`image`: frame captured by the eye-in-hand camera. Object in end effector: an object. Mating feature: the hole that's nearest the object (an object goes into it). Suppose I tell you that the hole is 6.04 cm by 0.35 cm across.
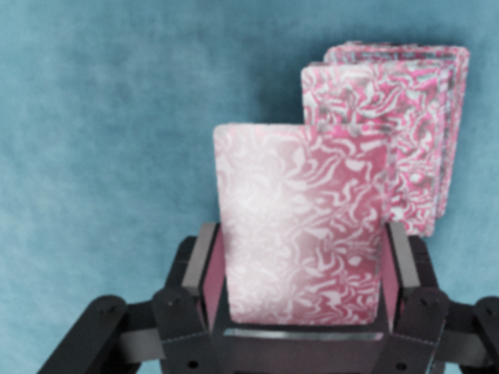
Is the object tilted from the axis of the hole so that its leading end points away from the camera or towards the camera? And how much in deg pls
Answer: 2° towards
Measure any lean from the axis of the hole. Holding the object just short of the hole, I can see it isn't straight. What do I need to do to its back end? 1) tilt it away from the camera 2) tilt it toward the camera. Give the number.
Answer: 2
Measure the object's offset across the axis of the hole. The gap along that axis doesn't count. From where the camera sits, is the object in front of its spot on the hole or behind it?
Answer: behind
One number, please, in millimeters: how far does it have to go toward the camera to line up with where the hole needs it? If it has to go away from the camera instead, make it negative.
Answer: +3.5 mm
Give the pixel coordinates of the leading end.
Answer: (303,324)
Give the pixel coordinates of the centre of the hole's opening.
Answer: (303,335)
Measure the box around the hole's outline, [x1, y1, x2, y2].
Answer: [229, 328, 377, 339]
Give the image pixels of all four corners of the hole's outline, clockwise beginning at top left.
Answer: (230,328), (377,333), (377,339), (229,335)
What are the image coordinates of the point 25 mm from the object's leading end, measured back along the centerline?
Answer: (305,280)
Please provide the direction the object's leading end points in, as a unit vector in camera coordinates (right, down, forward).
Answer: [0.02, 0.95, 0.31]
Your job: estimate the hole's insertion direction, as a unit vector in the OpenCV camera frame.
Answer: [0.02, 0.94, 0.34]
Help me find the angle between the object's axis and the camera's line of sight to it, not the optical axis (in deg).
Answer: 44
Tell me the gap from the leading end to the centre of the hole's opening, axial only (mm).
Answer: 3.3
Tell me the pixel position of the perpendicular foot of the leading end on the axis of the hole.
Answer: (303,330)
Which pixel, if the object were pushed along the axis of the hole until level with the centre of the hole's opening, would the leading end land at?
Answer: (303,329)
